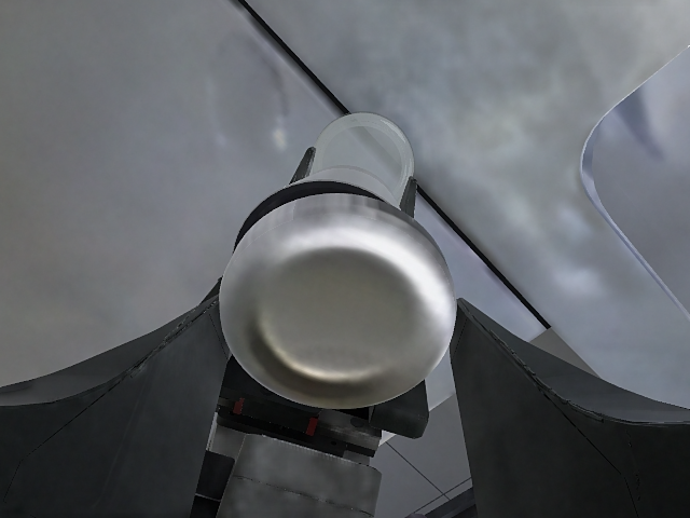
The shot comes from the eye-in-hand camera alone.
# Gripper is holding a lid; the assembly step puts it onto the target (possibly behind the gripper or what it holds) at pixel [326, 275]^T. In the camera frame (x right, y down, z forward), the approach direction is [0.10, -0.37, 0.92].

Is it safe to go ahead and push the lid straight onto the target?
No. Swing the lid's rear end 5.8° to the left and 5.0° nearer to the camera, pivoting on its leading end. Move the lid 5.4 mm to the left and 1.5 mm further from the camera. Then push it straight on.
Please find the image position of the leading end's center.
(338, 298)
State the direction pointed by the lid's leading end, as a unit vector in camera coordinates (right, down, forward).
[0.02, -0.47, 0.88]
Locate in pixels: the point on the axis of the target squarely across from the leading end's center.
(319, 297)
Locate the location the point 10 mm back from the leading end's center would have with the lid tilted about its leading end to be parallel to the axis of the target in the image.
(334, 315)
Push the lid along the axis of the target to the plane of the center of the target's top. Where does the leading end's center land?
(344, 276)
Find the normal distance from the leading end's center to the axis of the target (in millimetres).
5.6
